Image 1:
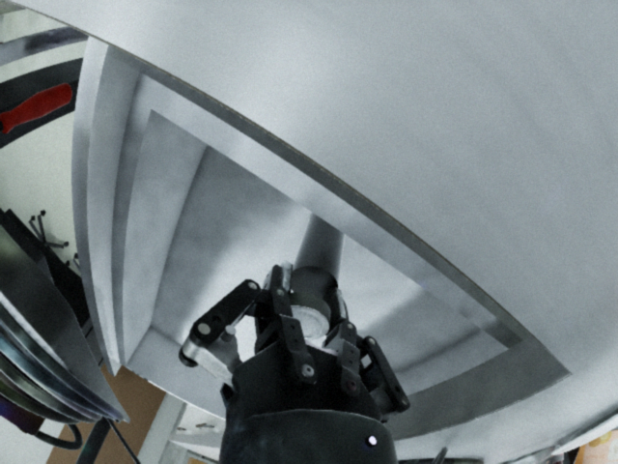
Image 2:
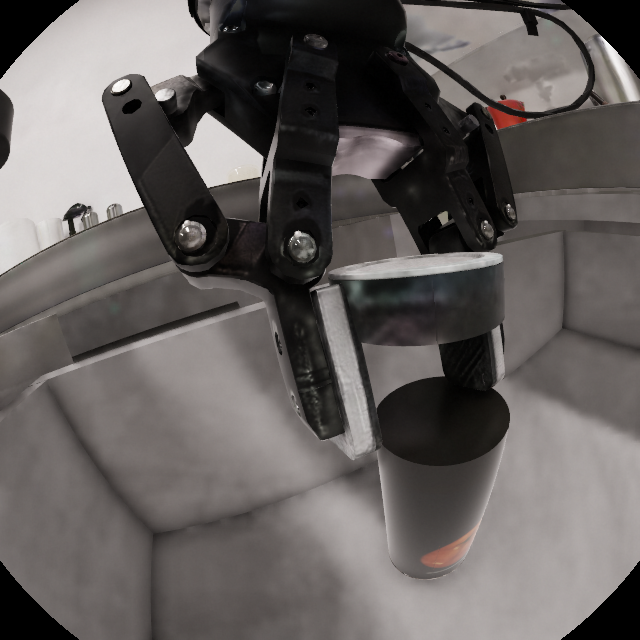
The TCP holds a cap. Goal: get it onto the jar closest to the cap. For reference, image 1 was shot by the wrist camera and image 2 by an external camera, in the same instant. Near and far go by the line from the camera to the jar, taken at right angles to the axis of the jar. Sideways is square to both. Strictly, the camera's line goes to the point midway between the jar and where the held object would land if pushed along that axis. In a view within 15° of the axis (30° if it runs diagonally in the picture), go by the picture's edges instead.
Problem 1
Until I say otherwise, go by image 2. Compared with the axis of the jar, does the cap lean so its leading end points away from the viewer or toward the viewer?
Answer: toward
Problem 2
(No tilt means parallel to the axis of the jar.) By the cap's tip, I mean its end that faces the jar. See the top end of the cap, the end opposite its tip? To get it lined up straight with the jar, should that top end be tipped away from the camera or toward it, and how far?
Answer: Toward the camera, 3.6 degrees.
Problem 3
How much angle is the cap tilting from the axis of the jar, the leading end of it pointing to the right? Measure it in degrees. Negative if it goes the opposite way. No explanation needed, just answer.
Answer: -1.3
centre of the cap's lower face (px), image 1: (302, 310)
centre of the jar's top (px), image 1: (312, 284)
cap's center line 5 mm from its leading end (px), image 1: (301, 316)
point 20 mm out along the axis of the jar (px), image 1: (308, 303)
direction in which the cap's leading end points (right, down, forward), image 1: [0.12, -0.58, 0.80]
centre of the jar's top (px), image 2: (441, 412)
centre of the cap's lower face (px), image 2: (420, 314)
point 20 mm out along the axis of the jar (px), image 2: (441, 350)
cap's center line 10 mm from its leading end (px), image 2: (416, 272)
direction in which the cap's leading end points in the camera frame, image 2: [0.17, 0.96, 0.23]
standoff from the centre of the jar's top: 30 mm
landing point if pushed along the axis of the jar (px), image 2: (425, 416)
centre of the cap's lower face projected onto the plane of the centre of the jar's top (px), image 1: (309, 280)
